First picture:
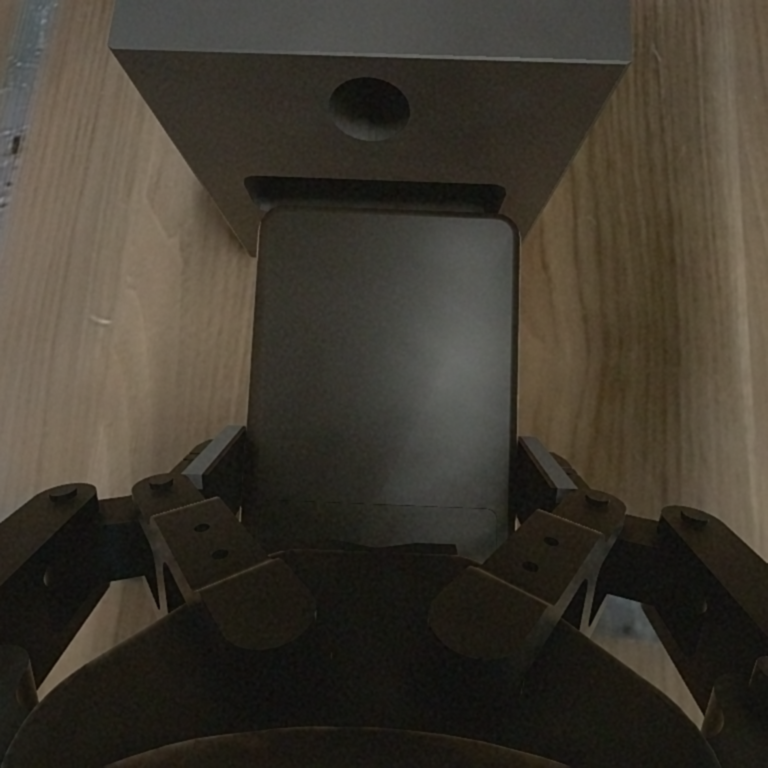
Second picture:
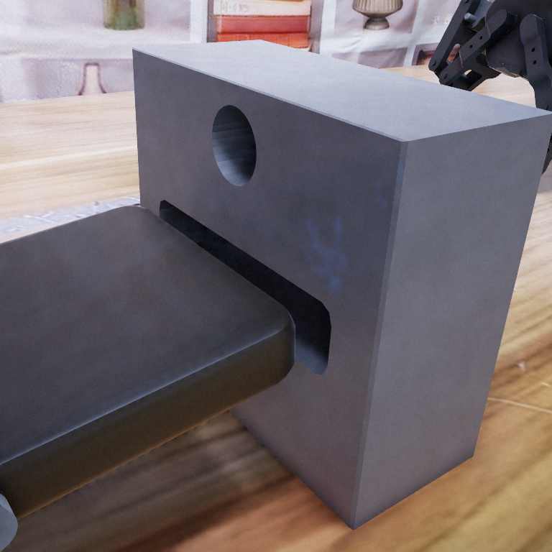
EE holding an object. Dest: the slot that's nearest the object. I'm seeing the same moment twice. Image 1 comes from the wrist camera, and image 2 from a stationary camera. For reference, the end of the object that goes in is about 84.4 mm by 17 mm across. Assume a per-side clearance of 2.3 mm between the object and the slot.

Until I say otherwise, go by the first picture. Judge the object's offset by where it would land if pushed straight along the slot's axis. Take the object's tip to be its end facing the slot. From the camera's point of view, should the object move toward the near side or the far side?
Toward the far side.

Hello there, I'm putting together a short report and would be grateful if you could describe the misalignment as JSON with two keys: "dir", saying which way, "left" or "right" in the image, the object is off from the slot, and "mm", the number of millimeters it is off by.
{"dir": "right", "mm": 5.7}

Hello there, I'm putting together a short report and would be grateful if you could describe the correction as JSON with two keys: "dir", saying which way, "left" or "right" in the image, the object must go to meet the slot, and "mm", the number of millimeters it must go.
{"dir": "left", "mm": 5.7}

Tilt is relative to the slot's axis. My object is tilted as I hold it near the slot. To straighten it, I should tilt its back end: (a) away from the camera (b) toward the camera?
b

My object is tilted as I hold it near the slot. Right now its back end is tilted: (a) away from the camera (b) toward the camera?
a
